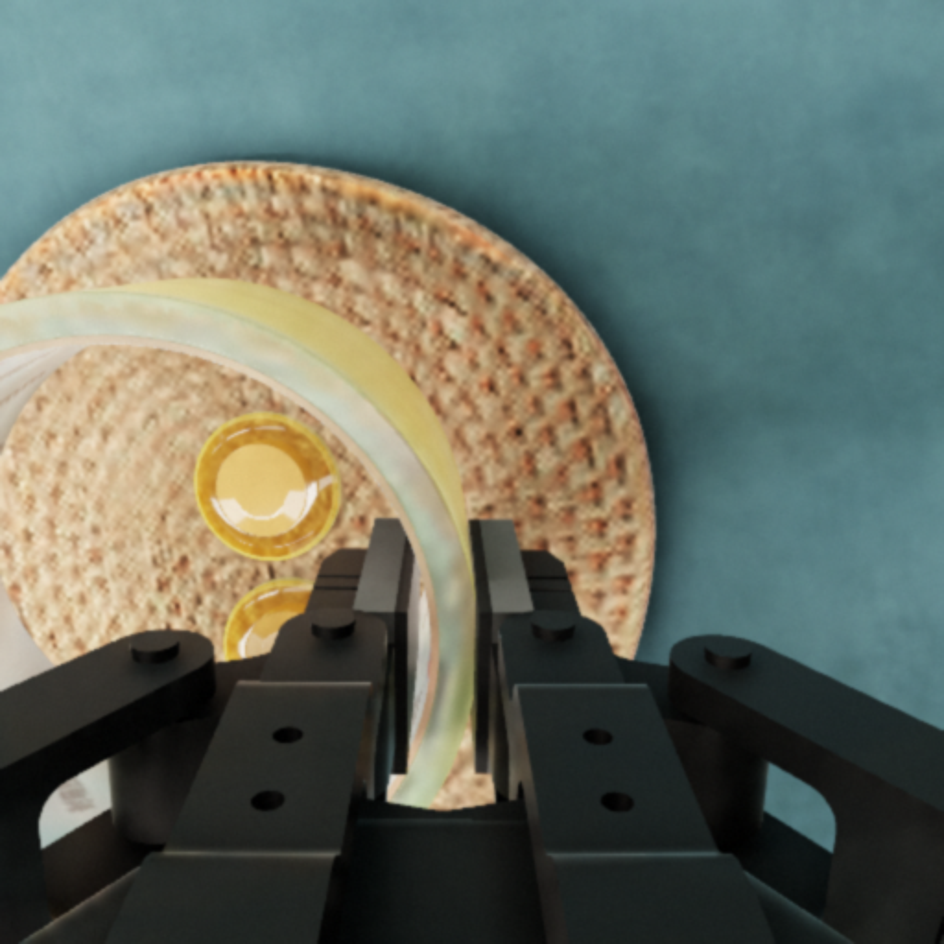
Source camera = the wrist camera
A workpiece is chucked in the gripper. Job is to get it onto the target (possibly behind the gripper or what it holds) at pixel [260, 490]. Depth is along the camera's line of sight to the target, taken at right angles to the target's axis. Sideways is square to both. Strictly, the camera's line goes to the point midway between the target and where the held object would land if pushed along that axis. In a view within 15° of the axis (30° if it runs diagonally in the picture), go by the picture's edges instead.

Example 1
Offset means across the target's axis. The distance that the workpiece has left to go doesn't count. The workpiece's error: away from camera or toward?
Away from the camera.
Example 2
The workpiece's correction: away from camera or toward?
Toward the camera.
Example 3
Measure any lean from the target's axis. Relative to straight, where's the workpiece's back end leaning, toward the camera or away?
It's leaning toward the camera.
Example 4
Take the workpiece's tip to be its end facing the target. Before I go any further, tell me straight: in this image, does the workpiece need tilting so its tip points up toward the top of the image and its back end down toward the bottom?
No
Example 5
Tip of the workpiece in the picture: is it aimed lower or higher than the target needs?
higher
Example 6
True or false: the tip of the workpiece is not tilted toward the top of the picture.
False
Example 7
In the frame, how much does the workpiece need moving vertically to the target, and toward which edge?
2 mm, toward the top edge
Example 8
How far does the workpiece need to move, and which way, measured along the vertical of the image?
2 mm toward the top
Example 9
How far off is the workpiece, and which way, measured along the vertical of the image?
2 mm toward the bottom
